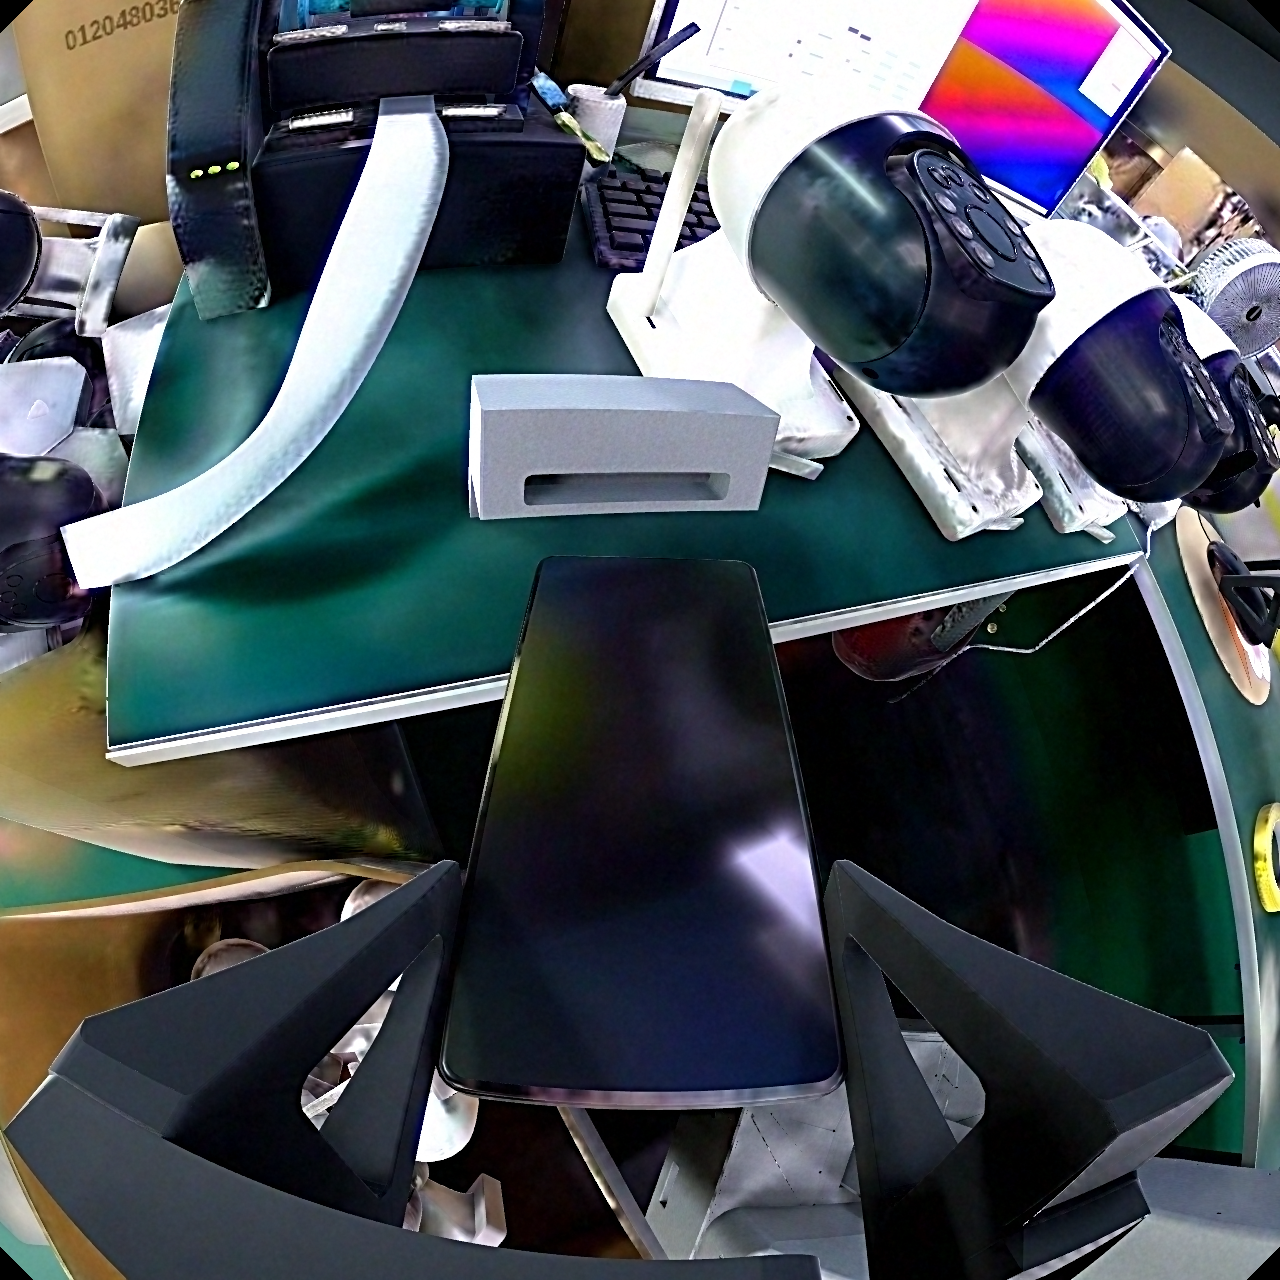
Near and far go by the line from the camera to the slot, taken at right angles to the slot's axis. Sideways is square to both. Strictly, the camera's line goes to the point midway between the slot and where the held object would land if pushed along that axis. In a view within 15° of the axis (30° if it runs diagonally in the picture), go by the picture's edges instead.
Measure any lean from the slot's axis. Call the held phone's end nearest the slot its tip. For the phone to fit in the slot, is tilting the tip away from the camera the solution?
No

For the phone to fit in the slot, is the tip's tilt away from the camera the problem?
Yes

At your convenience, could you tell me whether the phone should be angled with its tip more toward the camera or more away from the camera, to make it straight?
Toward

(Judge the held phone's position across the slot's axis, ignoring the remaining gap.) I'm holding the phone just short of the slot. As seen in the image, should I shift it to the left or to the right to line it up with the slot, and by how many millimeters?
To the right, 10.4 mm

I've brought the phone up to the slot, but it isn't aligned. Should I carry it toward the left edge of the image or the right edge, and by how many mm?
The right edge, 10.4 mm

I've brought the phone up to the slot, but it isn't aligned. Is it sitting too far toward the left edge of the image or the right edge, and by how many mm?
The left edge, 10.4 mm

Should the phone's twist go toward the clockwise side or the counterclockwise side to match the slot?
clockwise

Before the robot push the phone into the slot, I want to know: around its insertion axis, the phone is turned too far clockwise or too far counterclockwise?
Too far counterclockwise

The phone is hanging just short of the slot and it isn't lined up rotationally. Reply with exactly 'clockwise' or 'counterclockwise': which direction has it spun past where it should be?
counterclockwise

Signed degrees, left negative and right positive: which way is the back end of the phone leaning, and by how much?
-16°

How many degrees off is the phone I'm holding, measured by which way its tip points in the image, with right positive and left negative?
16°

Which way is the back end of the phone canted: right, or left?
It's canted left.

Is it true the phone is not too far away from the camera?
No

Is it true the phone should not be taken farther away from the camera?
Yes

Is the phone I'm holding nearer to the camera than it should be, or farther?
It's farther than it should be.
